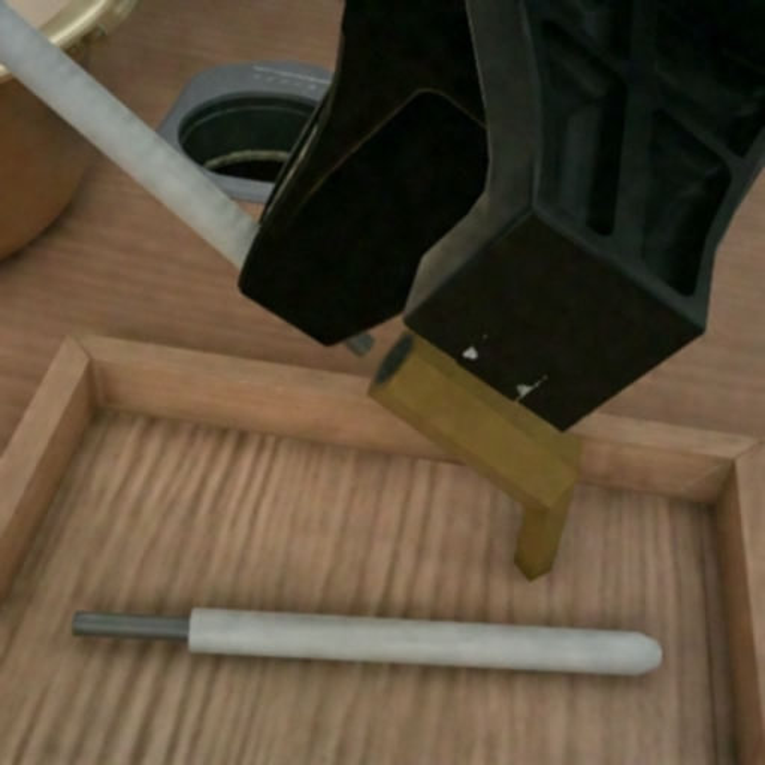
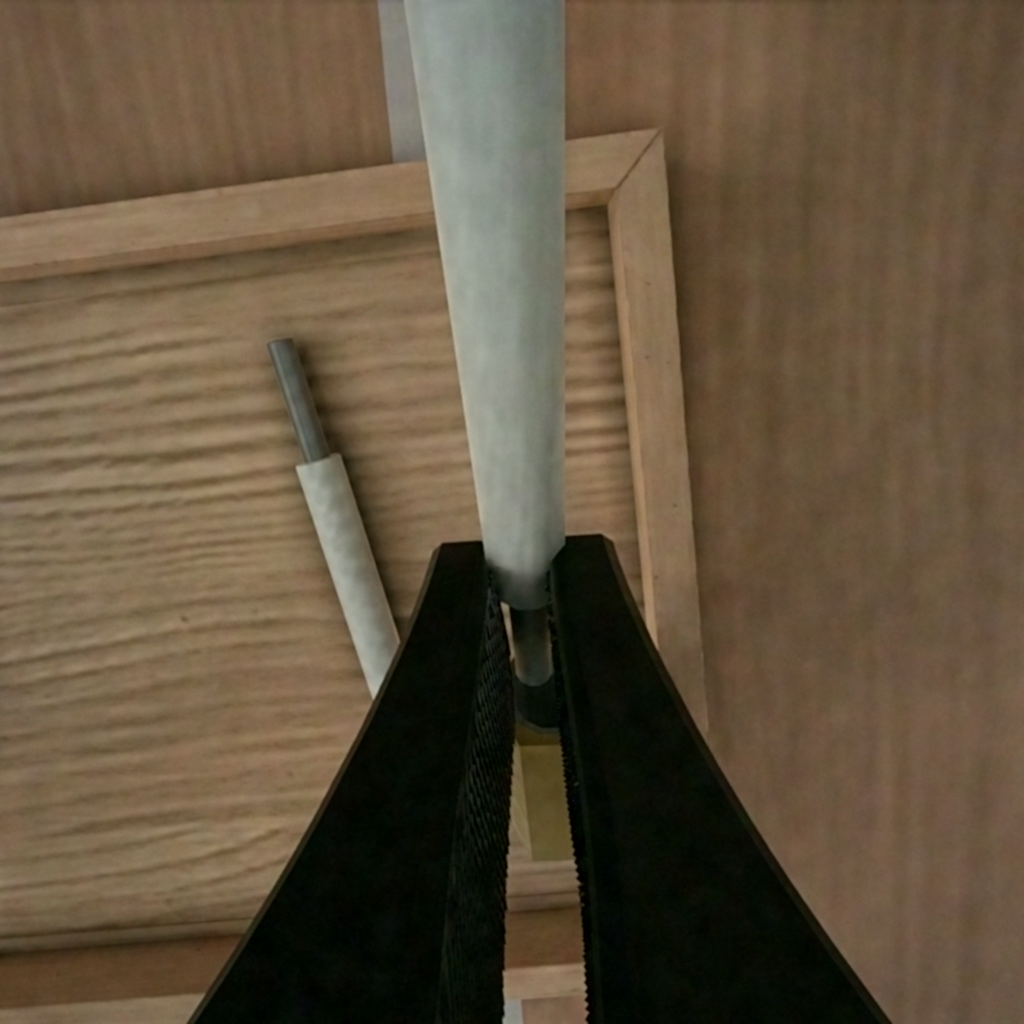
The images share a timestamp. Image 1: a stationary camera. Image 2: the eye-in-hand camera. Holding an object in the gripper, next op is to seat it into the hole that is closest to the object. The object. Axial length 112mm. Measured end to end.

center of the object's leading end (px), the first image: (366, 348)
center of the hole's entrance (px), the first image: (394, 359)
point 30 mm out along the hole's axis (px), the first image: (265, 265)
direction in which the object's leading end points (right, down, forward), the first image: [0.71, 0.61, 0.34]
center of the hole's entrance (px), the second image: (550, 694)
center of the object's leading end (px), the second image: (534, 670)
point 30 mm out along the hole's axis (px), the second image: (543, 549)
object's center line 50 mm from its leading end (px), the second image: (513, 384)
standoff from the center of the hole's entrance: 6 mm
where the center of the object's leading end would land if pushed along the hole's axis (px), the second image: (535, 694)
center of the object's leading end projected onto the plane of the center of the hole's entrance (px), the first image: (391, 366)
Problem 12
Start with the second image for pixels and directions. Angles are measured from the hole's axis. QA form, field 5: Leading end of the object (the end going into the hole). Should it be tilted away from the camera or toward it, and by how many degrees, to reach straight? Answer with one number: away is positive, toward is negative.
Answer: -6°
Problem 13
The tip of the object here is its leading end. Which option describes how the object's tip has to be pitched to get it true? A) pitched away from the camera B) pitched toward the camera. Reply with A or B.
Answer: B
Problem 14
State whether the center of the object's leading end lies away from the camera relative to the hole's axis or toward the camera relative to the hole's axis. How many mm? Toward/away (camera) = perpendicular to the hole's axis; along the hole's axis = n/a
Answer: 0 mm
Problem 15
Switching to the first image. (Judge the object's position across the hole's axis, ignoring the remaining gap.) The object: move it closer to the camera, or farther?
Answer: Farther
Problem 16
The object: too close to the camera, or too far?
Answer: Too close
